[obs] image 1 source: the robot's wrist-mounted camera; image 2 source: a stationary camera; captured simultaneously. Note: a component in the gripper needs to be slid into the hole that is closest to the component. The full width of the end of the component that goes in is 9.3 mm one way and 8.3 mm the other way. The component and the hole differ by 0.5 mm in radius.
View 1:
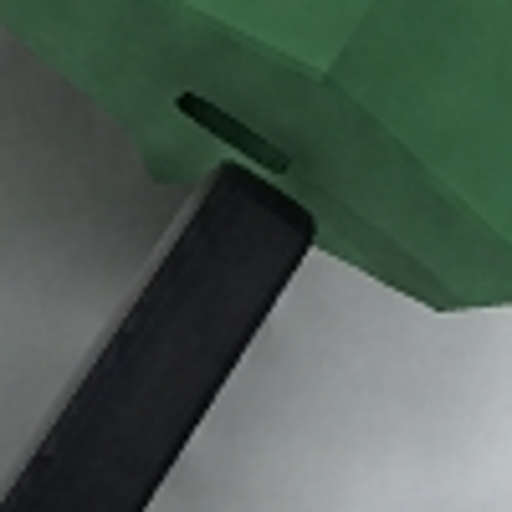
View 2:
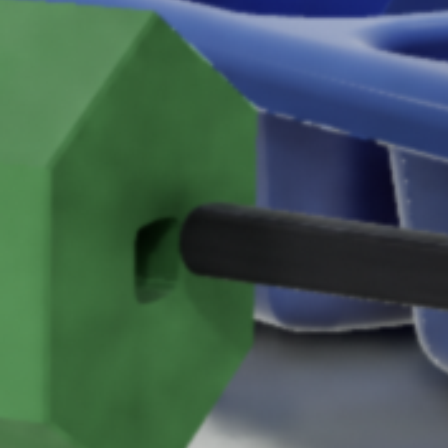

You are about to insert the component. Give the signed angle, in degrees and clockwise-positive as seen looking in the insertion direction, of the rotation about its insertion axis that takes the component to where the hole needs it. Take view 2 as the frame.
-6°
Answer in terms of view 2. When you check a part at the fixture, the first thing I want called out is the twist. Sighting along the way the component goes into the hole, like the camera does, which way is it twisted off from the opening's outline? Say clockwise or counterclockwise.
clockwise
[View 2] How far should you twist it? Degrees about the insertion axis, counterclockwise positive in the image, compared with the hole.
+6
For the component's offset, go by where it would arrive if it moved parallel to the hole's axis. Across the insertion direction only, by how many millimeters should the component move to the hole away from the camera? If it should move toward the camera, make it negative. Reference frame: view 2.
-3.8 mm
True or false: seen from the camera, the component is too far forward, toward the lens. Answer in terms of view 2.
False
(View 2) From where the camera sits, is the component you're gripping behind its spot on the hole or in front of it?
Behind
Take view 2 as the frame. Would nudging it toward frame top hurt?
Yes
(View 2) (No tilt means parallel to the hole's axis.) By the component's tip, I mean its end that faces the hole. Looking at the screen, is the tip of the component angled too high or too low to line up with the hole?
Too high
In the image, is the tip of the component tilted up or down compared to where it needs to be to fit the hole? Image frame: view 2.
up
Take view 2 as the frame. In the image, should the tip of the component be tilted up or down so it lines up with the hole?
down
